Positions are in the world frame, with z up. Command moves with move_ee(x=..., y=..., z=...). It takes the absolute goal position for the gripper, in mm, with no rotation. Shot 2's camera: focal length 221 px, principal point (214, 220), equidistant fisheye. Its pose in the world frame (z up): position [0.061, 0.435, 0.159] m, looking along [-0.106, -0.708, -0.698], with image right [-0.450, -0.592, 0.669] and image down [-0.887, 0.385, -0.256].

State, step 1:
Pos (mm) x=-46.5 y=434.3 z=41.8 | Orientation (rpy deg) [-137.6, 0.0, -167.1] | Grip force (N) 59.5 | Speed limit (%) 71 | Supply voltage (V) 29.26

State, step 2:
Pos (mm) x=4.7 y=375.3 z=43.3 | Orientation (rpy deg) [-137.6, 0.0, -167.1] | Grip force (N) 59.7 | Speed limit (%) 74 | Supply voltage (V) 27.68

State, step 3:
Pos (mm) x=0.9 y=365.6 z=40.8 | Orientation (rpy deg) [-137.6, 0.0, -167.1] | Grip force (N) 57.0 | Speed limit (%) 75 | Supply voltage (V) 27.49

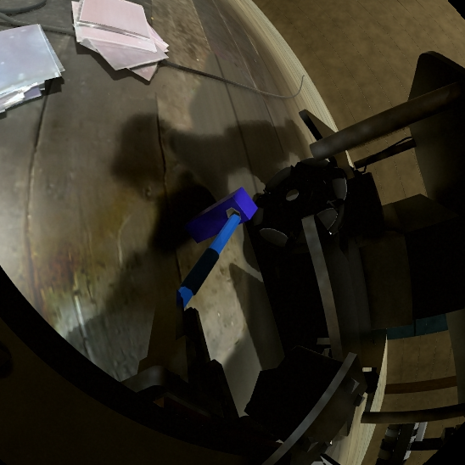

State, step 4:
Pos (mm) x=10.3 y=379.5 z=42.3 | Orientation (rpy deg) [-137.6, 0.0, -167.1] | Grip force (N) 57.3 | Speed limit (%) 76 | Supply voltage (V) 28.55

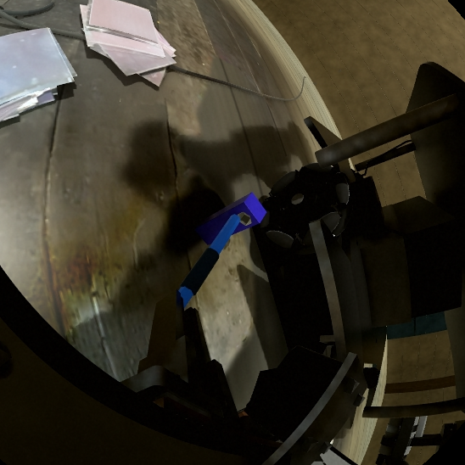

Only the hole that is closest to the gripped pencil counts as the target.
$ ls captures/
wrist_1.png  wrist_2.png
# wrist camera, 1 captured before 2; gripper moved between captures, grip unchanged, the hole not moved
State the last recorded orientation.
[-137.6, 0.0, -167.1]

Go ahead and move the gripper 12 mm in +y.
move_ee(x=10.3, y=391.5, z=42.3)
